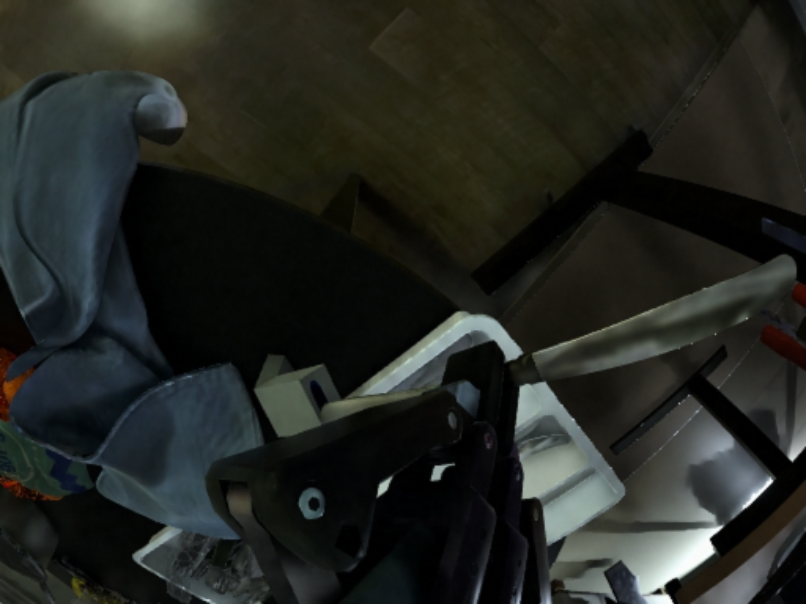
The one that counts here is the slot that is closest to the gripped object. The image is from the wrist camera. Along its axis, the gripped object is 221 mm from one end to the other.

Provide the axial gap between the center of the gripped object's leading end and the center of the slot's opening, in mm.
5.4 mm
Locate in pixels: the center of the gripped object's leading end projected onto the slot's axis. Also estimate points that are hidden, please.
(328, 401)
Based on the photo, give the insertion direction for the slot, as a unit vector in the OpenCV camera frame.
[-0.76, 0.27, 0.58]
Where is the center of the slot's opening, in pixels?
(322, 402)
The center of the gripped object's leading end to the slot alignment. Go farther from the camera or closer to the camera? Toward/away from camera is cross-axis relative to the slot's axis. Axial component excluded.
Farther
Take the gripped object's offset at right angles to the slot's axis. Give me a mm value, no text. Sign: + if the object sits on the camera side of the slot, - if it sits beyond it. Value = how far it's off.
4.7
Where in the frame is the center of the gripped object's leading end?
(324, 422)
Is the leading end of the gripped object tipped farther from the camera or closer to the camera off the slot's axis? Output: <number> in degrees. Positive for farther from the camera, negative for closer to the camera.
-2
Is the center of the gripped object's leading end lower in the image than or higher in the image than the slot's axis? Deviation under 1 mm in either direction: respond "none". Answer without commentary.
Lower
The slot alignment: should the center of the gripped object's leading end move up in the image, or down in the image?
Up
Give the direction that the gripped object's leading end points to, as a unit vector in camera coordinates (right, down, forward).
[-0.77, 0.34, 0.54]
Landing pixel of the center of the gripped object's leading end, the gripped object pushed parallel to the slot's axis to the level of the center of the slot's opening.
(318, 422)
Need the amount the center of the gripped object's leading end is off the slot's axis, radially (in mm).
12.3 mm
